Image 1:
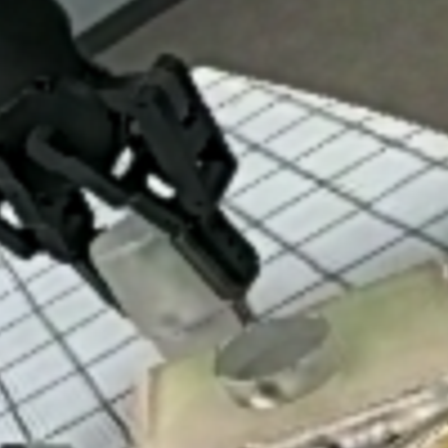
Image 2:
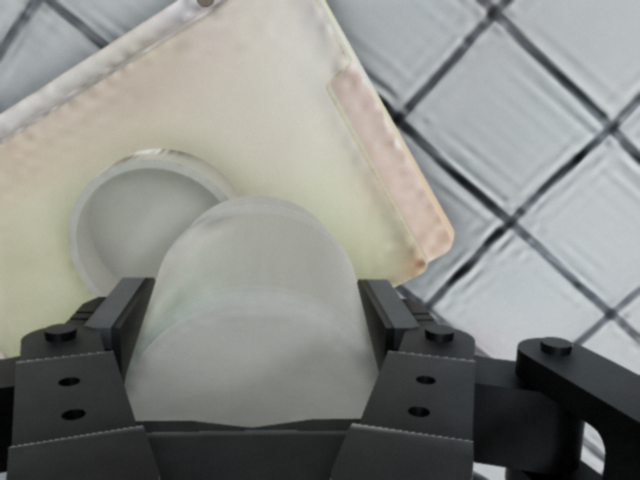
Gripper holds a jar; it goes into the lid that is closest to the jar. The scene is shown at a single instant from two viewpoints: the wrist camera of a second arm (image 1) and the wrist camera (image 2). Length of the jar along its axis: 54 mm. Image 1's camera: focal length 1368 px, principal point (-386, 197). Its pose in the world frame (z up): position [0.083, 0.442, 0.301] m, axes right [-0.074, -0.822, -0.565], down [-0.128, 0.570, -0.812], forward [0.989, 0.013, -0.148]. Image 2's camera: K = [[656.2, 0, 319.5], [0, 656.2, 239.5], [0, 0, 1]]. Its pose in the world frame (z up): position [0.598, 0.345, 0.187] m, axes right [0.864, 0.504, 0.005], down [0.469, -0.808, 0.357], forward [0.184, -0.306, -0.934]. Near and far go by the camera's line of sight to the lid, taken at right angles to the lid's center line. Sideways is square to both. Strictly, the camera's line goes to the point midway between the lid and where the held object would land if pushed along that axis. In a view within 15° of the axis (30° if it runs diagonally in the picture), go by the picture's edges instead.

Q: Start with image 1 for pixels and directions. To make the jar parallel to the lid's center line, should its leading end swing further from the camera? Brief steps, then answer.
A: If it were straight, the jar would be seen about 64° from end-on
It's seen about 70° from end-on
Its back end leans 70 - 64 = 6° further from the camera, so its leading end points nearer to the camera
So: yes

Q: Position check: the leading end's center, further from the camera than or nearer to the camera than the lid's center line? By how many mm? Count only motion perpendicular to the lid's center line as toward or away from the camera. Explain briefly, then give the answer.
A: Image 1: leading end at (206, 332), lid at (269, 347)
Image 2: leading end at (258, 271), lid at (157, 246)
Let g be the gap along the axis, d the offset away from image 1's camera, and s the offset to the right in image 1
s ≈ -17.5 mm
In image 1 it looks 16.2 mm out along the axis: 0.89 g + 0.46 d + 0.01 s = 16.2
In image 2 it looks 24.9 mm across the axis (right is positive): 0.97 d - 0.25 s = 24.9
Solving: g = 7.5 mm, d = 21.2 mm
So: further, 21.2 mm
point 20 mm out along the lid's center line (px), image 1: (244, 307)
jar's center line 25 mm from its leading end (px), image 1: (175, 282)
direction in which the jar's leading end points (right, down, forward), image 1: [0.54, 0.84, 0.05]
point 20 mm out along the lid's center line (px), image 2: (137, 277)
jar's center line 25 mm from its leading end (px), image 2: (256, 324)
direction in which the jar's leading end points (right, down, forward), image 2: [-0.07, -0.43, 0.90]
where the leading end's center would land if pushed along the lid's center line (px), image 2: (260, 260)
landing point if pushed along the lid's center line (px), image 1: (215, 346)

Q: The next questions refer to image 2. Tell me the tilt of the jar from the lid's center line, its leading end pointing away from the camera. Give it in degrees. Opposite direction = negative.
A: -3
